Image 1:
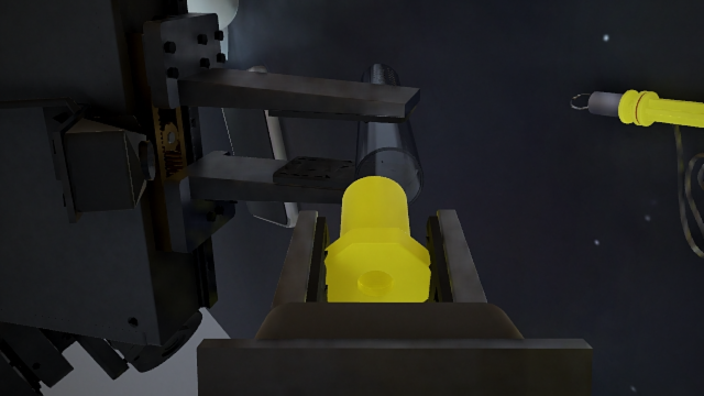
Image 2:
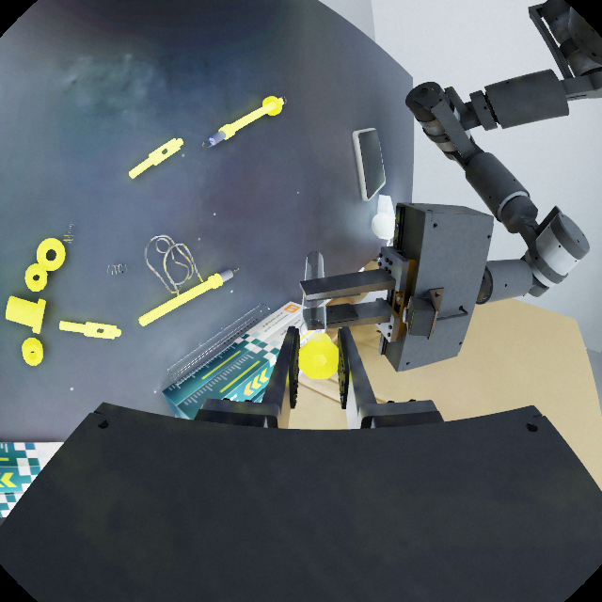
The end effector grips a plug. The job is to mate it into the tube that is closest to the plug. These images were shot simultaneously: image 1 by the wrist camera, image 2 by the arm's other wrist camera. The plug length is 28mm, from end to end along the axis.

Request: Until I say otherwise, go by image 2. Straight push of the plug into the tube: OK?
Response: No. Tilt the plug's rear end 17.5° away from the viewer, pivoting on its leading end. Move the plug 0.0041 m to the left. Then guide it straight in.
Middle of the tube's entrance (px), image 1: (389,180)
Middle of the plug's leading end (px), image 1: (374,201)
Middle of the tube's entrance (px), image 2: (313,330)
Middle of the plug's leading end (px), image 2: (319,343)
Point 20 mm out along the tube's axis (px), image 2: (312,348)
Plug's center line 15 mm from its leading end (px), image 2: (319,351)
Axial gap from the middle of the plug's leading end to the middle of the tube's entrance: 0.0147 m
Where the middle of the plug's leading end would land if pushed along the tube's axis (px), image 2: (319,330)
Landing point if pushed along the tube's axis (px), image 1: (373,181)
